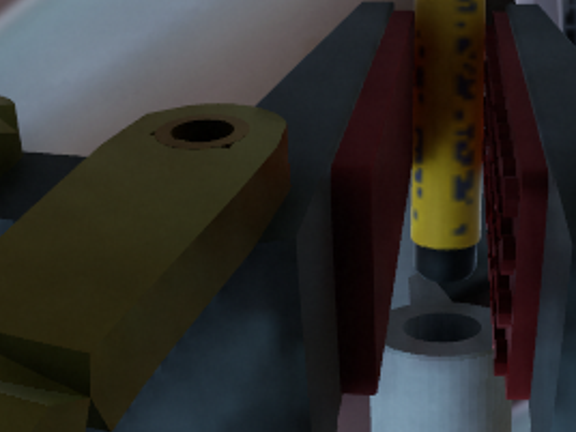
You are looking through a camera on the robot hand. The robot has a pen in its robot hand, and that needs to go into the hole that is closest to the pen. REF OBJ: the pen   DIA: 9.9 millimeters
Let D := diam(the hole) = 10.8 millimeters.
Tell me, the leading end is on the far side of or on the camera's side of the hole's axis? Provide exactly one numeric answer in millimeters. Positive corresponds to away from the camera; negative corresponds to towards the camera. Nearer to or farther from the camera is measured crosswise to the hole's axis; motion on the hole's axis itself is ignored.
8.9
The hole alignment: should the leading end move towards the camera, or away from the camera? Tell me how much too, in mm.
towards, 8.9 mm
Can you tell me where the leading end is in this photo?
[444, 274]
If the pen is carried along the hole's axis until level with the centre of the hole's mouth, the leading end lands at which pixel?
[444, 304]
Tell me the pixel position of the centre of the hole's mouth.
[442, 327]
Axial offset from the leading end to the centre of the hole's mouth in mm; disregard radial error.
4.7 mm
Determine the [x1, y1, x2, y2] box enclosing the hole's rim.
[402, 312, 481, 342]
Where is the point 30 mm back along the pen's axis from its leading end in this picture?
[448, 70]
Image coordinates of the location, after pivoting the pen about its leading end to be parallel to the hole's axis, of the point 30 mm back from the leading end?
[445, 70]
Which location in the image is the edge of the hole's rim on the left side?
[402, 326]
